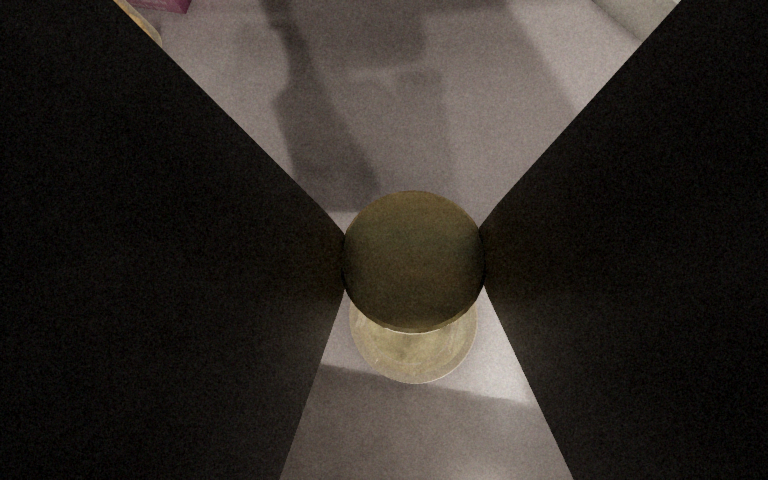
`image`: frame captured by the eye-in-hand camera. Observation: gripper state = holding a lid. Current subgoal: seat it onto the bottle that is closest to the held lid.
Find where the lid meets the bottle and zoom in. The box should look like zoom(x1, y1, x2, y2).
zoom(260, 150, 580, 470)
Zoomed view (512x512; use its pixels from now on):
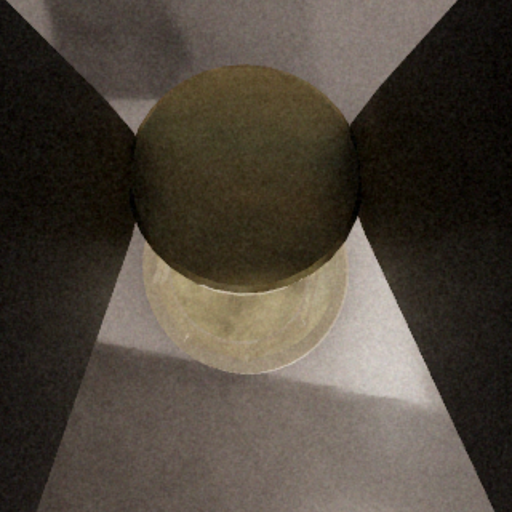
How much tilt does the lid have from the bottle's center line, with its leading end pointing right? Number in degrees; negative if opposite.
-3
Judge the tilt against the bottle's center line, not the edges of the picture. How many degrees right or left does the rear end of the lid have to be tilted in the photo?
3° left.
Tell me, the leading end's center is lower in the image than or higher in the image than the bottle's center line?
higher
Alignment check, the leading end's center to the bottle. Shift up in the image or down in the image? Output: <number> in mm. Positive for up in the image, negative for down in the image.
-15.6
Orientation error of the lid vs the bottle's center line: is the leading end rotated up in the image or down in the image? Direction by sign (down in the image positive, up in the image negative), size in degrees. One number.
9
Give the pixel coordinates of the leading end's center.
(242, 184)
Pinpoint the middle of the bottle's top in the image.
(235, 272)
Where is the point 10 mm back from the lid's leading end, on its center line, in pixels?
(242, 168)
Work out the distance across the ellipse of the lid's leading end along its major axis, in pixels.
214 px
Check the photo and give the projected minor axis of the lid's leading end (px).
207 px
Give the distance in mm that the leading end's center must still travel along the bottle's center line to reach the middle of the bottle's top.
Hard to tell from nearly end-on: roughly 0 to 11 mm. A side view would settle it.
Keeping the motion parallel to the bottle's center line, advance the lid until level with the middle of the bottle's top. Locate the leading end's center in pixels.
(245, 188)
